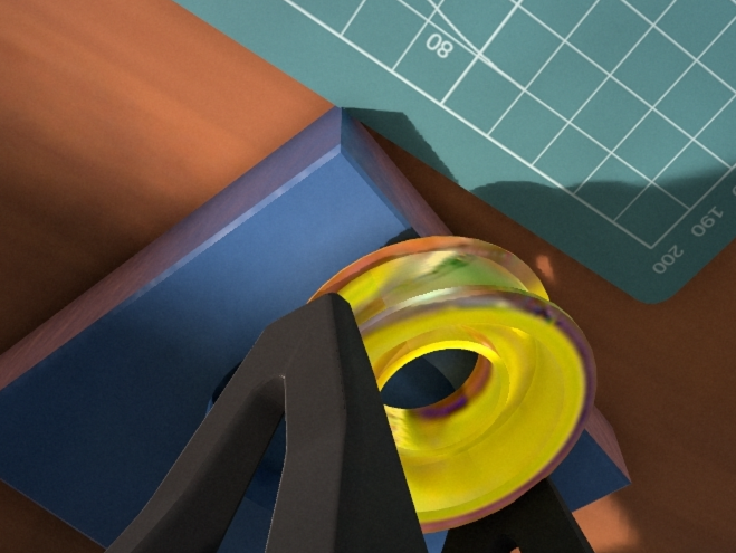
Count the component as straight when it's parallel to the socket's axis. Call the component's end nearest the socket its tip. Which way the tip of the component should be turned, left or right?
It should be turned to the right.
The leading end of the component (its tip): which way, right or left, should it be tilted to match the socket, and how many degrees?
Right, 13°
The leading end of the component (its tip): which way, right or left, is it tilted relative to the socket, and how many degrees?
Left, 13°
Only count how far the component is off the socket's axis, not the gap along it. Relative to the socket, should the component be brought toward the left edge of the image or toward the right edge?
It should be brought toward the left edge.
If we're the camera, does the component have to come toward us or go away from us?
away from us
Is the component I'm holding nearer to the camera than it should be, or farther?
It's nearer than it should be.
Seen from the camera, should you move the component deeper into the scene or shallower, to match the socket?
Deeper
